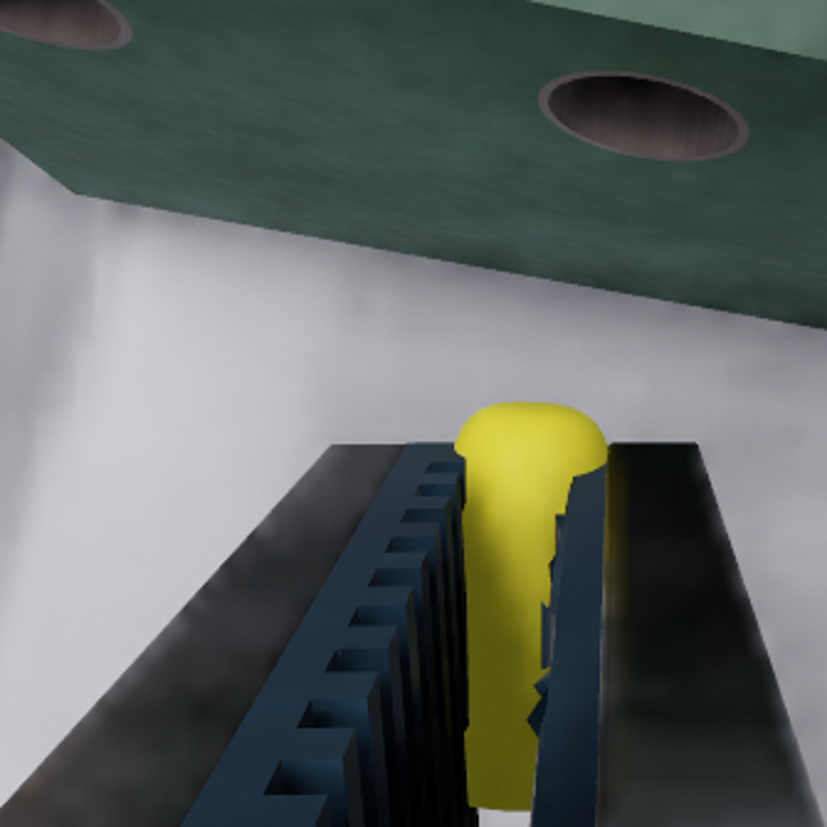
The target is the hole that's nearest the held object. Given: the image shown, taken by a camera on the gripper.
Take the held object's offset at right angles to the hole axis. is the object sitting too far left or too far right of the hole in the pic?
too far left
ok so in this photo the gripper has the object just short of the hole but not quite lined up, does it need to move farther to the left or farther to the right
farther to the right
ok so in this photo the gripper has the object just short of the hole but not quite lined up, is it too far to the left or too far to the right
too far to the left
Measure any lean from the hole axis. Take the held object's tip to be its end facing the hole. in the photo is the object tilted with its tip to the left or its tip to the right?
left
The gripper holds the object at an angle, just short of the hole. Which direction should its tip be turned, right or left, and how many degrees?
Right, 6.9 degrees
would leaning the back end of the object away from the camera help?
no
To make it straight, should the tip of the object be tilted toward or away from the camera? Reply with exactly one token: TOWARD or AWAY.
AWAY
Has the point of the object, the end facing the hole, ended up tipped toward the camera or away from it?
Toward the camera
